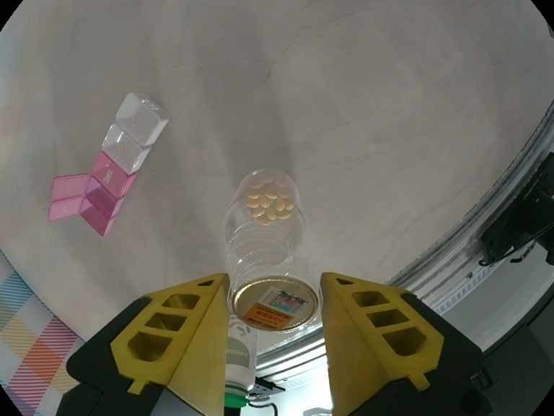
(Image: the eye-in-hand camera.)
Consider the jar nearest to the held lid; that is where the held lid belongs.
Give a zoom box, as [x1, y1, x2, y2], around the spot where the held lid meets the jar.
[180, 160, 380, 360]
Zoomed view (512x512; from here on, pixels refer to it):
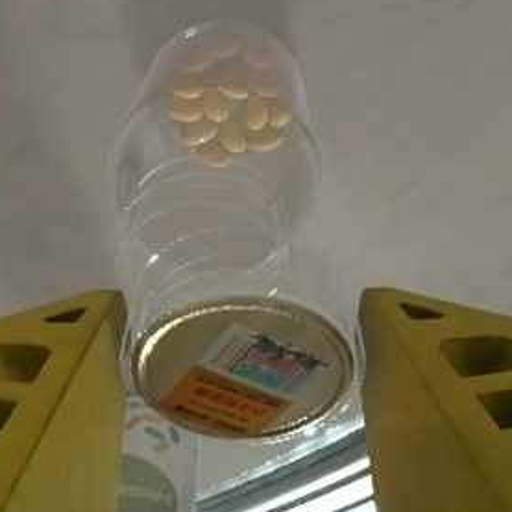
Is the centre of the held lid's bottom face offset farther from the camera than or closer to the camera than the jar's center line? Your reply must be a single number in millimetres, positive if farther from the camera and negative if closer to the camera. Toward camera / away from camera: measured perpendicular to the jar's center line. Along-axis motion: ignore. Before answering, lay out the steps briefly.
Leading end at (243, 315), jar at (203, 273)
Gap along the axis ≈ 8.4 mm
Pushed straight on, it lands at (243, 284)
Its miss has a component of 7.8 px farther from the camera
Scale that way ≈ 4.12 px/mm
Offset = 7.8 / 4.12 = 1.9 mm
=> +1.9
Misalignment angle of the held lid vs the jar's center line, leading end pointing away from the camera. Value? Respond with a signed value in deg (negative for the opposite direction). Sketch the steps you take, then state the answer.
If it were straight, the held lid would be seen about 43° from end-on
It's seen about 43° from end-on
Its back end leans 43 - 43 = 0°
=> 0
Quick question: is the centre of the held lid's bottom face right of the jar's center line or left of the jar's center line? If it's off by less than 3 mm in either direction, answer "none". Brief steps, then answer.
Leading end at (243, 315), jar at (203, 273)
Gap along the axis ≈ 8.4 mm
Pushed straight on, it lands at (243, 284)
Its miss has a component of 41.6 px right
Scale that way ≈ 5.4 px/mm
Offset = 41.6 / 5.4 = 7.7 mm
=> Right
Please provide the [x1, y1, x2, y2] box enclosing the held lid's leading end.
[132, 225, 353, 384]
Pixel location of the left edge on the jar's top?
(113, 265)
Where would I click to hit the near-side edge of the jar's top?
(206, 197)
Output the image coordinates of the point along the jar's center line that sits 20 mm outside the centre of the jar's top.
(194, 352)
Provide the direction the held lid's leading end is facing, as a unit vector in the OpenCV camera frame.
[0.01, -0.41, 0.91]
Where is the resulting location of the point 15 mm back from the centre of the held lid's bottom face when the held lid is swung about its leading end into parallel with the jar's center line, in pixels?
(241, 379)
